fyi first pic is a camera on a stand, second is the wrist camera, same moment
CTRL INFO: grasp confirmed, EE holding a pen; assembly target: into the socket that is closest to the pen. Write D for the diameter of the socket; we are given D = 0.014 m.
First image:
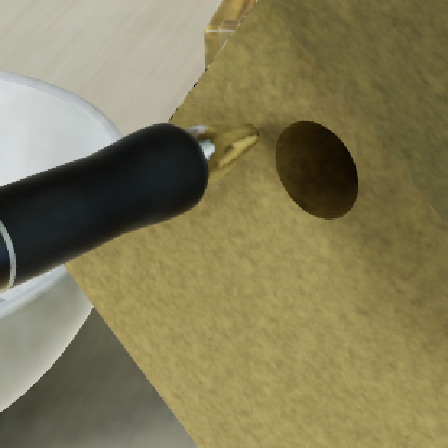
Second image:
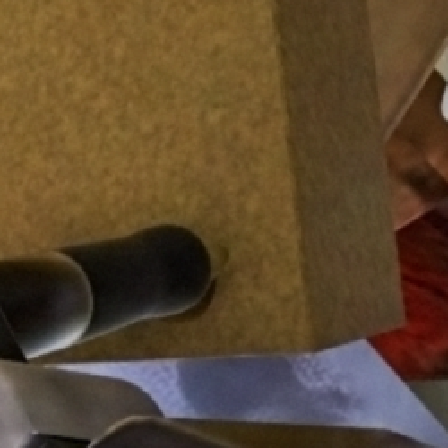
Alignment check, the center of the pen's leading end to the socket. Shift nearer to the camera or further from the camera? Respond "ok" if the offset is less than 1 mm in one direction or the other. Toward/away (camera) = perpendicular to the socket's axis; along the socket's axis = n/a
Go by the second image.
further

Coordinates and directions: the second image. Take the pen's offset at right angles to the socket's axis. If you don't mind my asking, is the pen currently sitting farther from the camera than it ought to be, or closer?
closer

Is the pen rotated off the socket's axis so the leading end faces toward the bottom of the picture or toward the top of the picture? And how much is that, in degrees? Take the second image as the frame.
up, 3 deg

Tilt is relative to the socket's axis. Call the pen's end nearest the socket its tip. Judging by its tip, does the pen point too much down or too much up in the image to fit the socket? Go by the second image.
up

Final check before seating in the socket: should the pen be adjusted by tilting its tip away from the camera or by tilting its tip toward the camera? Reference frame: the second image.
It should be adjusted by tilting its tip 3° toward the camera.

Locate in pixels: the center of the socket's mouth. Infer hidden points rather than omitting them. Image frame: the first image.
[315, 170]

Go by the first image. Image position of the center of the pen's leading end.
[252, 133]

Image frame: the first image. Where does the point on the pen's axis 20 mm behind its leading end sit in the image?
[147, 177]

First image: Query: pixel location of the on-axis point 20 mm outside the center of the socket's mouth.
[214, 230]

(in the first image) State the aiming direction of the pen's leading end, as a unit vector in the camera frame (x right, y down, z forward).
[0.73, -0.36, 0.58]

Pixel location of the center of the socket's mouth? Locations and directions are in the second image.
[175, 278]

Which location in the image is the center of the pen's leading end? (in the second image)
[221, 254]

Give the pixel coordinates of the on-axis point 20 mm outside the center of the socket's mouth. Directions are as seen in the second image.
[101, 289]

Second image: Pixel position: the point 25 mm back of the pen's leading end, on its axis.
[139, 276]

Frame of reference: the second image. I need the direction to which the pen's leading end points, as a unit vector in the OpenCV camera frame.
[0.47, -0.01, 0.88]

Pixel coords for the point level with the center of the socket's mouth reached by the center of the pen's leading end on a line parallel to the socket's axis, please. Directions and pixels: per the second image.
[227, 253]

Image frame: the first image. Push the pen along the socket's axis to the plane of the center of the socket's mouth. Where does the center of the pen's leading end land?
[262, 128]

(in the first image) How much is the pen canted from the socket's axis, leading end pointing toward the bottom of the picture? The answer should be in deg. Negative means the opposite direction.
4

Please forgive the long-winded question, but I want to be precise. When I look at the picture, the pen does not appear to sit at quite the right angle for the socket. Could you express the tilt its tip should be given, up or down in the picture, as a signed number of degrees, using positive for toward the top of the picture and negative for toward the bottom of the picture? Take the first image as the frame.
+4°
